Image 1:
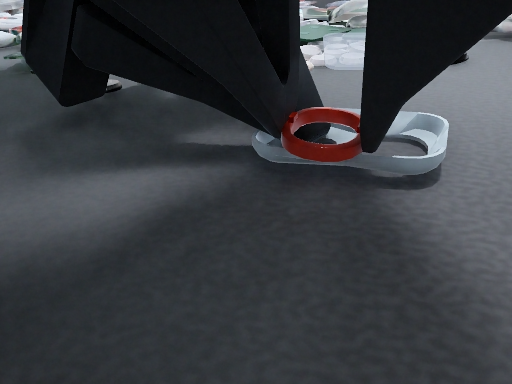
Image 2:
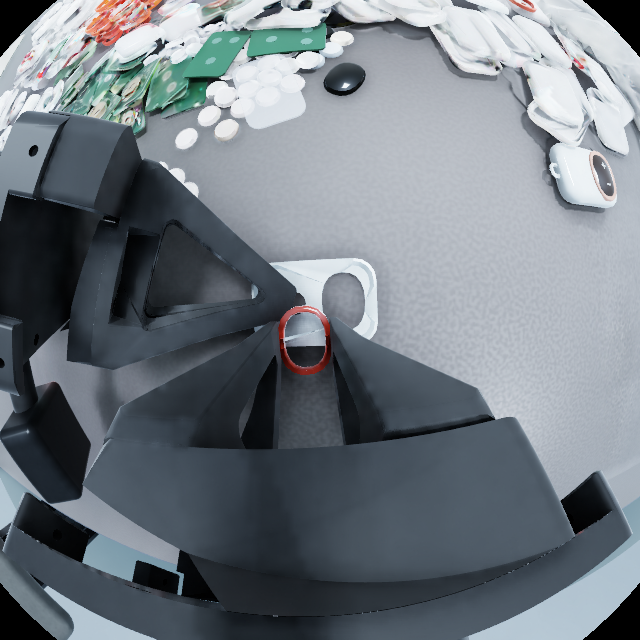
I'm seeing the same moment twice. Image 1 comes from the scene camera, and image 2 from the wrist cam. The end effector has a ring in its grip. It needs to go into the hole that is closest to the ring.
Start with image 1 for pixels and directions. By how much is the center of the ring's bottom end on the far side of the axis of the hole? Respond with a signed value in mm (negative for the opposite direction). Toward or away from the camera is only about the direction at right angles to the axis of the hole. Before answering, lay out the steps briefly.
Leading end at (324, 139), hole at (350, 130)
Gap along the axis ≈ 2.5 mm
Pushed straight in, it lands at (324, 148)
Its miss has a component of 18.2 px towards the camera
Scale that way ≈ 1.32 px/mm
Offset = 18.2 / 1.32 = 13.8 mm
Answer: -13.8

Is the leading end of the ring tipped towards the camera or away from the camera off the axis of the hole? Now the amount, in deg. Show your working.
If it were straight, the ring would be seen about 68° from end-on
It's seen about 67° from end-on
Its rear end leans 68 - 67 = 1° towards the camera, so its leading end points away from the camera
Answer: Away, 1°

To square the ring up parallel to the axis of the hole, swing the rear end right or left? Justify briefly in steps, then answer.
Leading end at (324, 139)
10 mm back along its center line: (328, 103)
If it were straight, that would be at (324, 102)
The difference has a component of 3.5 px right
At about 3.94 px/mm, that's 3.5 / 3.94 = 0.9 mm
Its rear end leans asin(0.9 / 10) = 5° that way, so its leading end points left
Answer: Left

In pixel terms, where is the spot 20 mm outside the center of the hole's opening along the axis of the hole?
(352, 60)

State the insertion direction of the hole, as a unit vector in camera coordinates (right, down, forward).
[0.06, 0.89, 0.46]

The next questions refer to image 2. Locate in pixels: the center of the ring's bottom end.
(305, 339)

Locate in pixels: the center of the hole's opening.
(313, 303)

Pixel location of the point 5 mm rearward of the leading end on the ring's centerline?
(304, 341)

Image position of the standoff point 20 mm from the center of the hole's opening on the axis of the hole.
(307, 305)

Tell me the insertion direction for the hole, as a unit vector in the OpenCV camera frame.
[0.08, -0.09, 0.99]

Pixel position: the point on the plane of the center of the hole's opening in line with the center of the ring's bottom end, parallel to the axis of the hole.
(305, 338)

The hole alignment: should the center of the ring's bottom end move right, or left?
Right

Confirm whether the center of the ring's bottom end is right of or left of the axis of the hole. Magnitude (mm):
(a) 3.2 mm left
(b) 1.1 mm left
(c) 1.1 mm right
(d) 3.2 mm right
a

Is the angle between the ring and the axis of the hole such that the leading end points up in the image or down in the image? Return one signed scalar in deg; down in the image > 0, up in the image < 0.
-1
